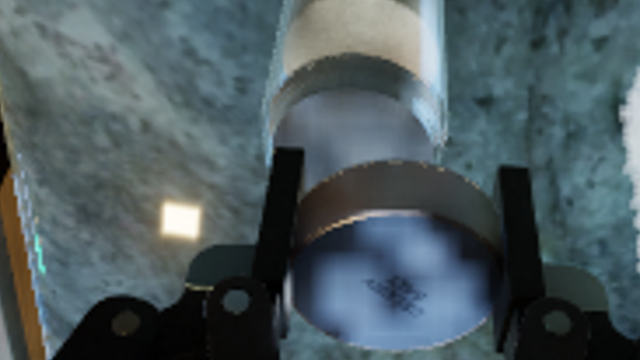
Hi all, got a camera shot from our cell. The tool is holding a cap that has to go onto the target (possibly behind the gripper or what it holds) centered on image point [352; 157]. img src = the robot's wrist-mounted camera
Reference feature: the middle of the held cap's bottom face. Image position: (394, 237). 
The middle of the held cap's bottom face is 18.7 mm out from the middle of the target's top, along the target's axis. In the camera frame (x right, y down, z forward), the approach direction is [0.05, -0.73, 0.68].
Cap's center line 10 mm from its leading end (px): (394, 272)
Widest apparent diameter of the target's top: 178 px
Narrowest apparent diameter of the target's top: 133 px
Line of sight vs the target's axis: 42°
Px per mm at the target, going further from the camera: 3.3
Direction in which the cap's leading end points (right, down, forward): [0.04, -0.72, 0.69]
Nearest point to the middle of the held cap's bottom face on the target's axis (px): (347, 216)
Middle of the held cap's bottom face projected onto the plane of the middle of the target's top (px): (396, 178)
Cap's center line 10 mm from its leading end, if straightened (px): (393, 272)
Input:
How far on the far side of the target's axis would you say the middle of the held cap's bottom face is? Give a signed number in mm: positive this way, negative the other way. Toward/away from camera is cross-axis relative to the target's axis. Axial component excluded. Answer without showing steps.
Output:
5.6
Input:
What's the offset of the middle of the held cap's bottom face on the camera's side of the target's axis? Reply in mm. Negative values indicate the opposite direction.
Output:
-5.6
